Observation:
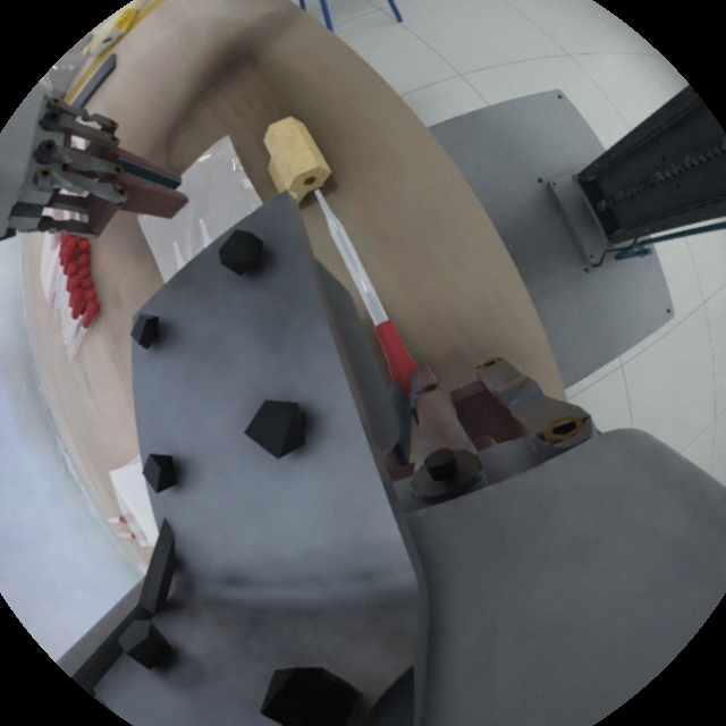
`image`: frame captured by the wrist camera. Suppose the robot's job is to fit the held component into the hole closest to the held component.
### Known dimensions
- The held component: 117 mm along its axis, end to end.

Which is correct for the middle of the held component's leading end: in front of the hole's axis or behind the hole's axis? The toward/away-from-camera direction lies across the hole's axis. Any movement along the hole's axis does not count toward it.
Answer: behind

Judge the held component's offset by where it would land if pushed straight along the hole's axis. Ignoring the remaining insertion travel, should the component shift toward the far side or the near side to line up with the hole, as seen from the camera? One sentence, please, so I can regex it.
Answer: It should shift toward the near side.

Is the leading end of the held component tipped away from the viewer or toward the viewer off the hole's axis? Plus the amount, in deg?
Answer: toward, 1°

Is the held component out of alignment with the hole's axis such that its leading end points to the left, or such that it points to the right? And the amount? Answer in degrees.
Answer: 0°

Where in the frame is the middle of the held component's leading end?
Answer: (316, 191)

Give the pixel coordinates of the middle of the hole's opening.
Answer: (309, 181)

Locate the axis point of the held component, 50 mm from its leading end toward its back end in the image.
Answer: (357, 271)

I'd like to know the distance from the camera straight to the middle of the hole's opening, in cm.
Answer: 16.6 cm

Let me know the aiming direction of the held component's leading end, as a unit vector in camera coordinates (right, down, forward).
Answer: [-0.43, -0.90, -0.11]

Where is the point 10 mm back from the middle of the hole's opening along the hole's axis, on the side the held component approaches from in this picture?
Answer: (317, 195)

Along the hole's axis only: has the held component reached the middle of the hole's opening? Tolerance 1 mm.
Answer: no

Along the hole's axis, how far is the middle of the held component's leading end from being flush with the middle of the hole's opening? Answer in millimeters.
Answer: 6.1 mm

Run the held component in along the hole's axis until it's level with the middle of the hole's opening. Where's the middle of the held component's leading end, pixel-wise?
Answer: (312, 182)

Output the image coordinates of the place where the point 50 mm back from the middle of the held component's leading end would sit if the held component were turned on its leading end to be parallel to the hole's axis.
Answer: (357, 271)

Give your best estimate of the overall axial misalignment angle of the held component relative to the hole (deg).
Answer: 1°
